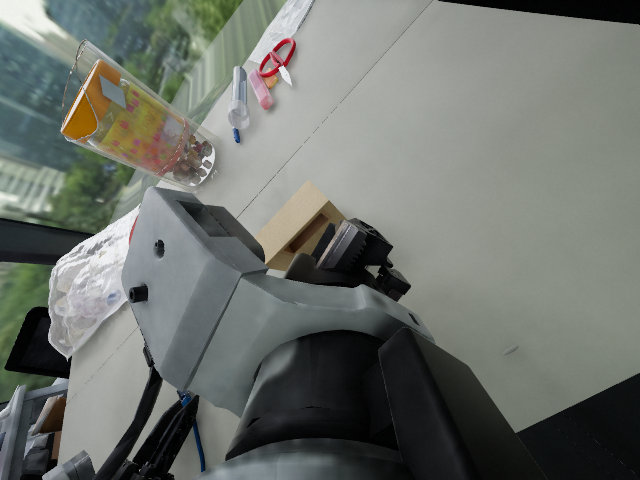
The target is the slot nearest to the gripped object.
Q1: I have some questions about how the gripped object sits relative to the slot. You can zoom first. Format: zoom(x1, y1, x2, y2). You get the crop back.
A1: zoom(240, 170, 380, 310)
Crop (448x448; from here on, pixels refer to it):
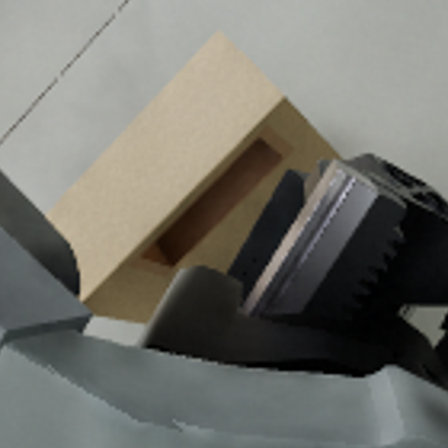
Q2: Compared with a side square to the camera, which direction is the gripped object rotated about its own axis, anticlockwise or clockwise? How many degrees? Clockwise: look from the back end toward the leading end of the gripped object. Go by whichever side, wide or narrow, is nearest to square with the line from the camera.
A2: Anticlockwise, 20.5°
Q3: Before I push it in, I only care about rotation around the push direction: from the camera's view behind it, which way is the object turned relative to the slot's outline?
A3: Counterclockwise
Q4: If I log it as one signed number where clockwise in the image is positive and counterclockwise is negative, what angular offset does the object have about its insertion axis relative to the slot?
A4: -12.9°
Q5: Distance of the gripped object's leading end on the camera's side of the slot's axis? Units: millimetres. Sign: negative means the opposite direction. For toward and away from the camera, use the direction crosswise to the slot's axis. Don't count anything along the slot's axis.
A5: 18.0
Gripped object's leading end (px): [253, 254]
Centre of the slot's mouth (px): [213, 206]
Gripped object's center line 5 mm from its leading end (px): [265, 264]
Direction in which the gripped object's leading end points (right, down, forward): [-0.71, -0.56, 0.42]
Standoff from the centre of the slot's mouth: 33.2 mm
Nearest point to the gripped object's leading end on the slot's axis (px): [267, 276]
